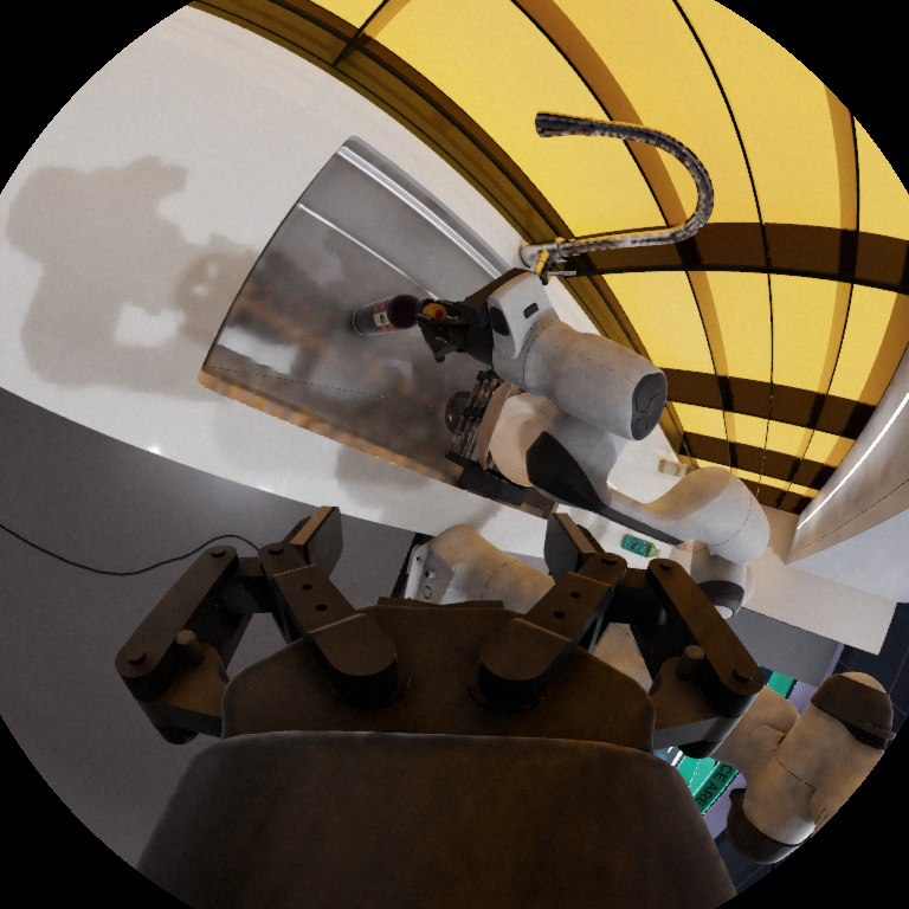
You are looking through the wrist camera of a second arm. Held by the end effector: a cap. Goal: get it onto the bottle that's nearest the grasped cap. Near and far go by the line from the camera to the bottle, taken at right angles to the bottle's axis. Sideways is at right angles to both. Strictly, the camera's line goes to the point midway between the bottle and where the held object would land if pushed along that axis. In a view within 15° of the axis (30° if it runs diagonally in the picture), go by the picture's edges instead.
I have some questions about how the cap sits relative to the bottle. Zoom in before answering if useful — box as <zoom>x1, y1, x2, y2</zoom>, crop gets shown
<zoom>360, 250, 480, 370</zoom>
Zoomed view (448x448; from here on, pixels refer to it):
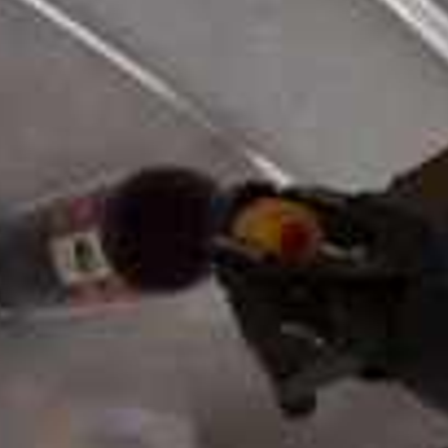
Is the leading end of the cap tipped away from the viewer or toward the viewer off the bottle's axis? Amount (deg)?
5.7° away
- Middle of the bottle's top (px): (260, 211)
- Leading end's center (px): (267, 239)
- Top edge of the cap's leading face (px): (263, 199)
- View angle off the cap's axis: 31.2°
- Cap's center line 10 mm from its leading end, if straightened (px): (282, 236)
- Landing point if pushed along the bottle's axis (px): (257, 240)
